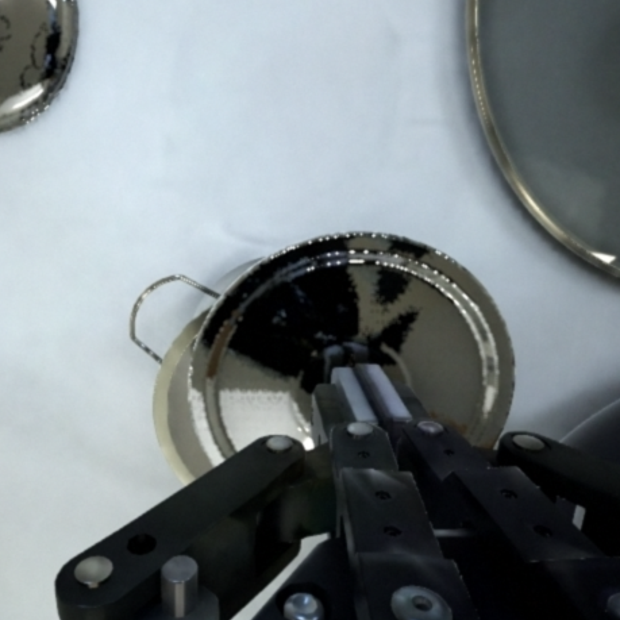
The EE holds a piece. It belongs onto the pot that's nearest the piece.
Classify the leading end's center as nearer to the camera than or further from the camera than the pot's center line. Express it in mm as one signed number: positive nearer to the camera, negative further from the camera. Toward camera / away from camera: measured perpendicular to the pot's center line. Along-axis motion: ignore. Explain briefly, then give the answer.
Leading end at (347, 390), pot at (289, 417)
Gap along the axis ≈ 15.6 mm
Pushed straight on, it lands at (341, 370)
Its miss has a component of 39.5 px nearer to the camera
Scale that way ≈ 2.59 px/mm
Offset = 39.5 / 2.59 = 15.3 mm
Answer: +15.3
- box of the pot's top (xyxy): [153, 282, 433, 531]
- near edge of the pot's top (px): (263, 284)
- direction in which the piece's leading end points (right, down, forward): [0.04, -0.31, 0.95]
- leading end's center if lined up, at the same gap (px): (291, 441)
